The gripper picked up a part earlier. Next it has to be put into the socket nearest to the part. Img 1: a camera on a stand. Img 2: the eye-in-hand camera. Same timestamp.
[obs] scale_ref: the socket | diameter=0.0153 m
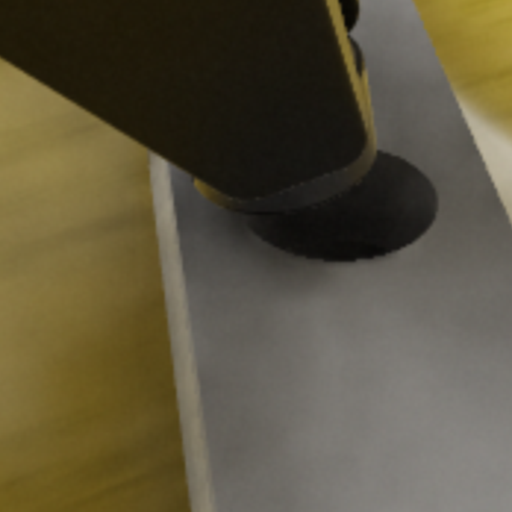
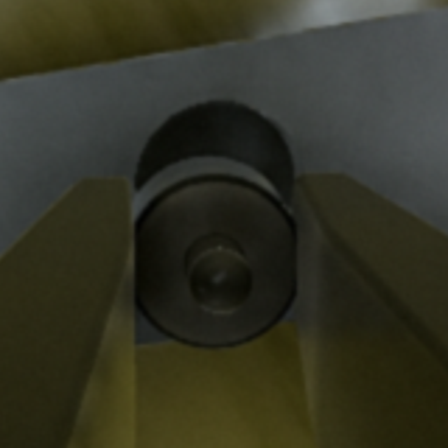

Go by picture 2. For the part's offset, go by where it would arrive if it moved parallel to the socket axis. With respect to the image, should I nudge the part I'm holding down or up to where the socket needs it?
up

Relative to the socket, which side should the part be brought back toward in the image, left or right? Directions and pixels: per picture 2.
Right

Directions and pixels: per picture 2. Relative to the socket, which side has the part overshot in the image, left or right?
Left

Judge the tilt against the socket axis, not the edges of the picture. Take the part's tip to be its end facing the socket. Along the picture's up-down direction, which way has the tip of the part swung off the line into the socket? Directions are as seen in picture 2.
Upward

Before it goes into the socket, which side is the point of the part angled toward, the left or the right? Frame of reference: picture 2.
It's angled toward the left.

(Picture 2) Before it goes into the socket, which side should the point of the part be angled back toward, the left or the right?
It should be angled back toward the right.

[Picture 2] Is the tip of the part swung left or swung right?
It's swung left.
